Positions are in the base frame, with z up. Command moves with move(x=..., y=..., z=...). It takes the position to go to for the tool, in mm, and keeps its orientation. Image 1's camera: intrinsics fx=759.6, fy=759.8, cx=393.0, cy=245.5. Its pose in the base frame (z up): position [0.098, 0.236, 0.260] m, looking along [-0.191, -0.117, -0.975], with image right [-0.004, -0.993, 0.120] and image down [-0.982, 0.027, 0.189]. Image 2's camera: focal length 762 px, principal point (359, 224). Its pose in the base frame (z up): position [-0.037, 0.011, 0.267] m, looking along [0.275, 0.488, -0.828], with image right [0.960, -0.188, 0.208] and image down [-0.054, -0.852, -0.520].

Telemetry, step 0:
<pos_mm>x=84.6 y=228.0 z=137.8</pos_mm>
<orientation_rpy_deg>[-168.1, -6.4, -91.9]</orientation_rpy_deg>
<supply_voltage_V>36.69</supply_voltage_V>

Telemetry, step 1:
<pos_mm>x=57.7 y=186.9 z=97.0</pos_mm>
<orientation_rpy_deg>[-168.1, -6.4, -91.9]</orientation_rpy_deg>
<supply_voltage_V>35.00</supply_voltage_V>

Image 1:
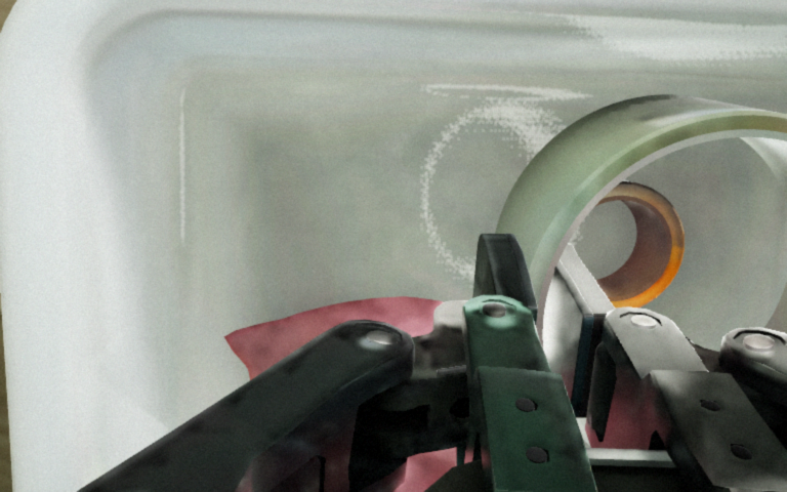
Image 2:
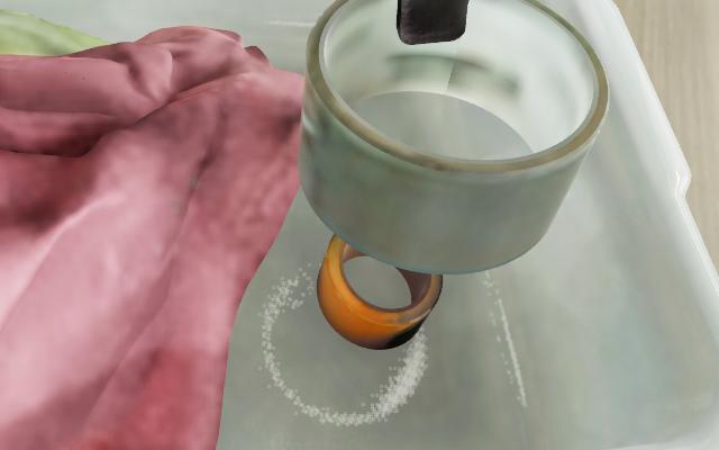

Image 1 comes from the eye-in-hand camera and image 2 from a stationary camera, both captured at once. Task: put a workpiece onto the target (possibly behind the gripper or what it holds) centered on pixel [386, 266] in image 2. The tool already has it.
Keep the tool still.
move(x=57.7, y=186.9, z=97.0)
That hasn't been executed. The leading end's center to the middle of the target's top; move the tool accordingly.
move(x=52.0, y=176.1, z=50.7)
